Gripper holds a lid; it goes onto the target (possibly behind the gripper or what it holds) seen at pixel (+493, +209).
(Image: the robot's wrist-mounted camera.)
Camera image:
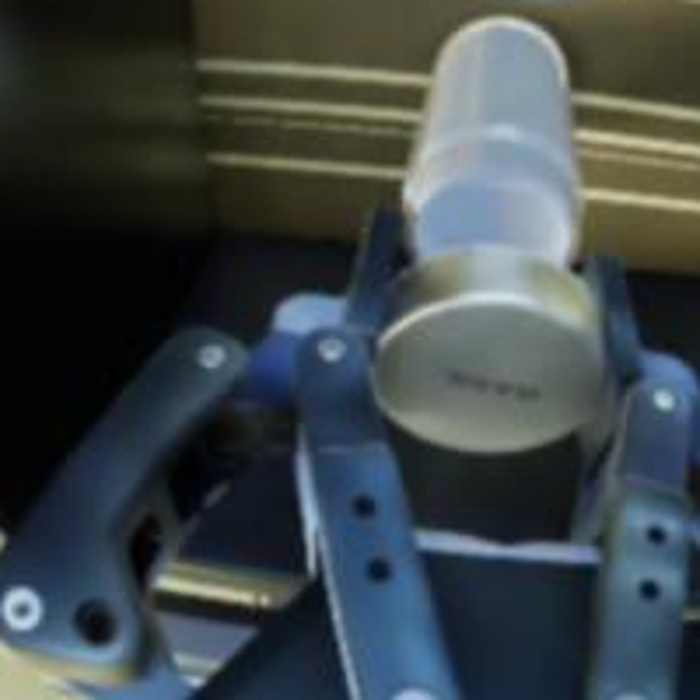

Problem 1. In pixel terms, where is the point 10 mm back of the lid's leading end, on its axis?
(488, 371)

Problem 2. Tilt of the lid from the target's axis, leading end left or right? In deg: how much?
0.8 degrees left

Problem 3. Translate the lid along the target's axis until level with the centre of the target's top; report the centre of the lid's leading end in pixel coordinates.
(494, 219)

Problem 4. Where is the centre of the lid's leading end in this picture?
(489, 333)

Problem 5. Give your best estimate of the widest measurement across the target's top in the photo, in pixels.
178

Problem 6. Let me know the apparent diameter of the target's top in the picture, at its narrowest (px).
143

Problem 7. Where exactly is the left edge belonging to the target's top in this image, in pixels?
(403, 204)
